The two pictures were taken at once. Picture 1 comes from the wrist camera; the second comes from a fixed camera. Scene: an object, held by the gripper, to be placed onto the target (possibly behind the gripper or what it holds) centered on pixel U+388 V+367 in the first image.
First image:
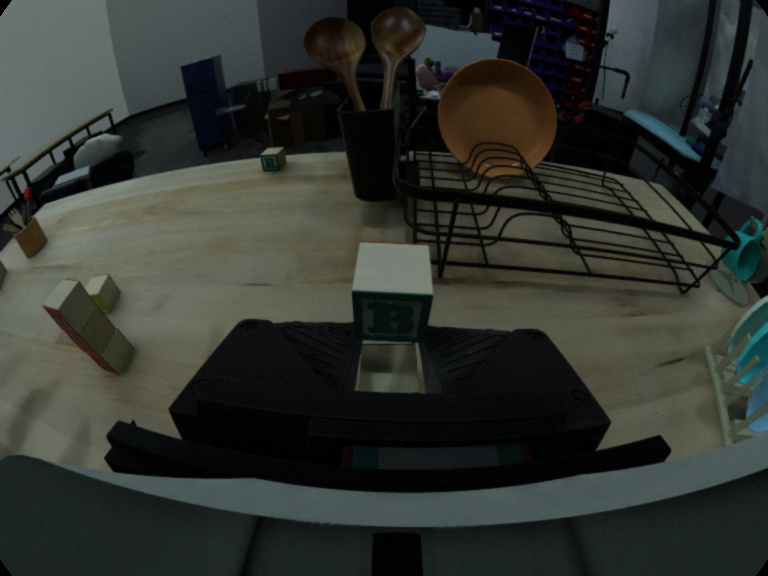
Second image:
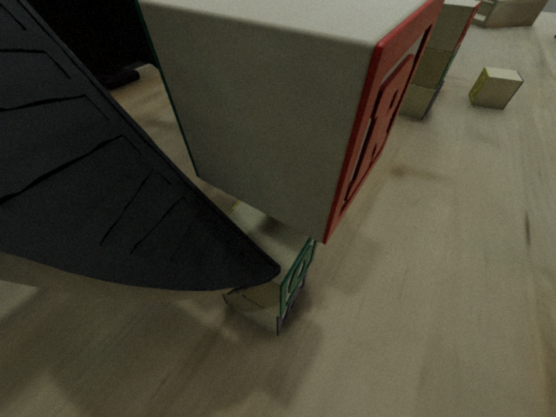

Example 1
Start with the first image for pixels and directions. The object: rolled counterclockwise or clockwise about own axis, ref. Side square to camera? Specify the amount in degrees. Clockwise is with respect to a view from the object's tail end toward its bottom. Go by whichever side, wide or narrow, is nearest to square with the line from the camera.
1° counterclockwise
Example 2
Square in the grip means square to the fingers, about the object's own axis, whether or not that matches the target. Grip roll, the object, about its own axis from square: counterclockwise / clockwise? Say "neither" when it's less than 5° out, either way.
neither
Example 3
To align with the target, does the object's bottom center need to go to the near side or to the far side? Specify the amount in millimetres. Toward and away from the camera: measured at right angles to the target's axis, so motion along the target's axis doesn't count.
9.5 mm to the near side
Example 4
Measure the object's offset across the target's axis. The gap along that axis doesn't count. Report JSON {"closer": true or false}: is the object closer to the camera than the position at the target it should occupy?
{"closer": false}
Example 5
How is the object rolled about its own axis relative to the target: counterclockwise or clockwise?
clockwise
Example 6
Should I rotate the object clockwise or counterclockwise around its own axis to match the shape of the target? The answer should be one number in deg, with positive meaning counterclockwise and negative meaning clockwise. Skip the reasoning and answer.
+3
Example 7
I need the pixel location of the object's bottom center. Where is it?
(390, 314)
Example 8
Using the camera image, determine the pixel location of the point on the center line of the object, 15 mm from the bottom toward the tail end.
(392, 291)
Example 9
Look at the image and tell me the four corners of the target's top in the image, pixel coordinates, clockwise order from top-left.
(360, 343), (415, 342), (419, 393), (358, 394)
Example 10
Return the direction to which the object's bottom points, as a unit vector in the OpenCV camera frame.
[-0.02, 0.71, 0.71]
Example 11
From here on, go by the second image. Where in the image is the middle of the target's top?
(264, 228)
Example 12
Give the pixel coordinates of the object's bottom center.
(293, 166)
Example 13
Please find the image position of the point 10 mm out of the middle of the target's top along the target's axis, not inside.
(263, 209)
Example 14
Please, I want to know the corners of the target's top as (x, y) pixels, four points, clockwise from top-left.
(252, 186), (324, 217), (282, 287), (200, 240)
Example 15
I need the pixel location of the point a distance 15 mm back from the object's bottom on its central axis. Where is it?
(297, 99)
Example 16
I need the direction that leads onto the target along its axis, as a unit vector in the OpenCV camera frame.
[0.00, 0.65, 0.76]
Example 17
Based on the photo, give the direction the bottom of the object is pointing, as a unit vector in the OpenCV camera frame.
[0.00, 0.63, 0.77]
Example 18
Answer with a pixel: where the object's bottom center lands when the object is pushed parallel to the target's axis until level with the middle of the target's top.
(288, 242)
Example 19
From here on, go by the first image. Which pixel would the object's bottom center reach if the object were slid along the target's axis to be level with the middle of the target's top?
(389, 352)
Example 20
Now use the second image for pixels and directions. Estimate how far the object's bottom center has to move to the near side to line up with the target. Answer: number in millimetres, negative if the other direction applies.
-5.5
